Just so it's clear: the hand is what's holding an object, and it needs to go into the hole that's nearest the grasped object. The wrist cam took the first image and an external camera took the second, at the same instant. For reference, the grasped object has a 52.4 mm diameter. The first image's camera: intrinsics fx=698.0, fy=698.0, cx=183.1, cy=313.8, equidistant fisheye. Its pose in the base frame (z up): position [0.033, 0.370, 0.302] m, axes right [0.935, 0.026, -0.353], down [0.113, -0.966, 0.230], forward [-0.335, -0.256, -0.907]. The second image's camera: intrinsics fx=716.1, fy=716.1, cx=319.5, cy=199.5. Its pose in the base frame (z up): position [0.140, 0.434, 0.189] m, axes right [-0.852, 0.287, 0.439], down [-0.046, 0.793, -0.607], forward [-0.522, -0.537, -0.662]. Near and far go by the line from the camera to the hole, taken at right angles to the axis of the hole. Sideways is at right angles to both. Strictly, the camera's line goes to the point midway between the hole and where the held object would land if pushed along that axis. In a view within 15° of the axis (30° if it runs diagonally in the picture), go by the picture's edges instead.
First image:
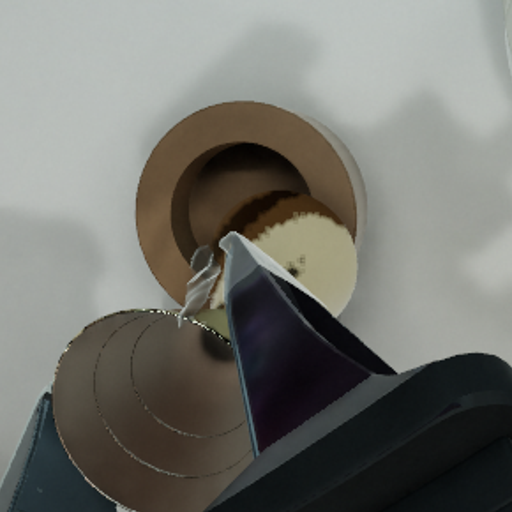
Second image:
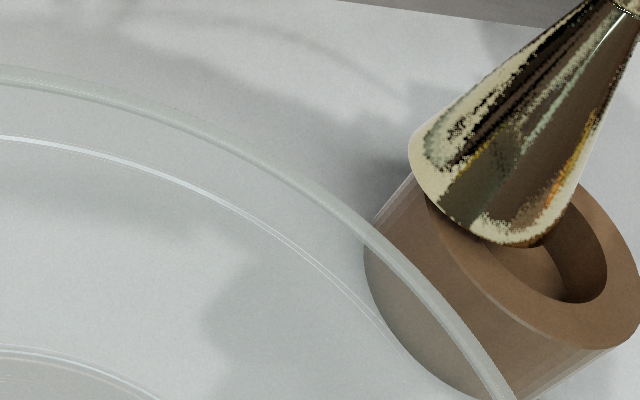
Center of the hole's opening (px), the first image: [240, 217]
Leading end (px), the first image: [282, 265]
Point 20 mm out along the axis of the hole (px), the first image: [223, 223]
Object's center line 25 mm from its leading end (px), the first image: [267, 283]
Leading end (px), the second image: [483, 181]
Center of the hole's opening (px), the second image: [537, 228]
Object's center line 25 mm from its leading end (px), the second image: [530, 122]
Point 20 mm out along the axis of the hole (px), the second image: [581, 188]
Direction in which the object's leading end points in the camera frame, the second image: [-0.38, 0.66, 0.65]
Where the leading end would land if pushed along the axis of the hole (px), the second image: [478, 187]
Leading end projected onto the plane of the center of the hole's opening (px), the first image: [283, 263]
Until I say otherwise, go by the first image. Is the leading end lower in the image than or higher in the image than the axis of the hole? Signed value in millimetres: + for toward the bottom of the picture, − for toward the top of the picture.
21.5
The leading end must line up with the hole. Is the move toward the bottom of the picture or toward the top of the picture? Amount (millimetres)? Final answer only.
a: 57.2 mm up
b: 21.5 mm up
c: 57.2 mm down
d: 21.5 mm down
b
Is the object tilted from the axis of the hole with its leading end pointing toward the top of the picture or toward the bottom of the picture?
Up
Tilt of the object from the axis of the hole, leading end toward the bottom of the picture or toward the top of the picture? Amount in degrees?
Up, 4 deg
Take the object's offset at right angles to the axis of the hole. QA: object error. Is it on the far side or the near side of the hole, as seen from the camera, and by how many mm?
Near side, 5.9 mm
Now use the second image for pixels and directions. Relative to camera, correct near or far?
Far
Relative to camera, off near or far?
Near
